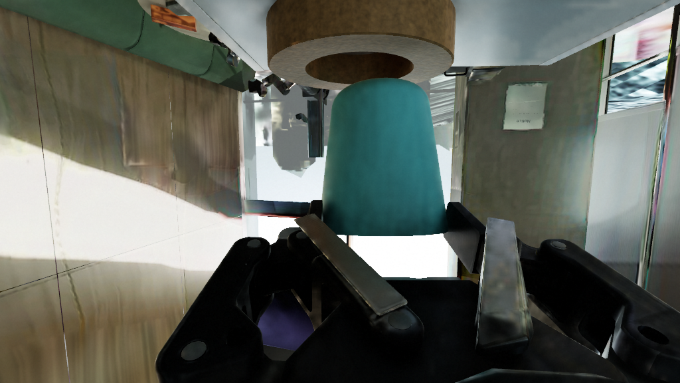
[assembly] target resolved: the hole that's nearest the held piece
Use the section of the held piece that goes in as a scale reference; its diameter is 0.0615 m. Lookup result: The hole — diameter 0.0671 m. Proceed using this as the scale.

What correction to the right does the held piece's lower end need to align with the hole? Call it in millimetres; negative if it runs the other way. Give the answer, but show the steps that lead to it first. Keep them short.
Leading end at x=379, y=92, hole at x=358, y=70
Gap along the axis ≈ 14.3 mm
Pushed straight in, it lands at x=379, y=68
Its miss has a component of 20.7 px to the right
Scale that way ≈ 1.62 px/mm
Offset = 20.7 / 1.62 = 12.8 mm
Final answer: -12.8

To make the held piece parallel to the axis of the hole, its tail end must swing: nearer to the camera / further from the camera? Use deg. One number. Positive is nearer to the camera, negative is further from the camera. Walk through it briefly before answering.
If it were straight, the held piece would be seen about 78° from end-on
It's seen about 69° from end-on
Its tail end leans 78 - 69 = 9° nearer to the camera, so its leading end points further from the camera
Final answer: -9

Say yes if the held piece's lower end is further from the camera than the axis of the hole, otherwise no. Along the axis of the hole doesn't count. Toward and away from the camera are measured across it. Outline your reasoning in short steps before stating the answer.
Leading end at x=379, y=92, hole at x=358, y=70
Gap along the axis ≈ 14.3 mm
Pushed straight in, it lands at x=379, y=68
Its miss has a component of 1.8 px nearer to the camera
Scale that way ≈ 0.48 px/mm
Offset = 1.8 / 0.48 = 3.8 mm
Final answer: No

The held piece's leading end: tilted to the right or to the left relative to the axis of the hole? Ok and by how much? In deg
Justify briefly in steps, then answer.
Leading end at x=379, y=92
50 mm back along its center line: x=380, y=173
If it were straight, that would be at x=378, y=173
The difference has a component of 1.8 px to the right
At about 1.62 px/mm, that's 1.8 / 1.62 = 1.1 mm
Its tail end leans asin(1.1 / 50) = 1° that way, so its leading end points to the left
Final answer: Left, 1 degree
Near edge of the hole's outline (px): x=356, y=51
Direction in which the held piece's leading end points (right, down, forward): [-0.01, -1.00, 0.05]
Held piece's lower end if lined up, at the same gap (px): x=358, y=94
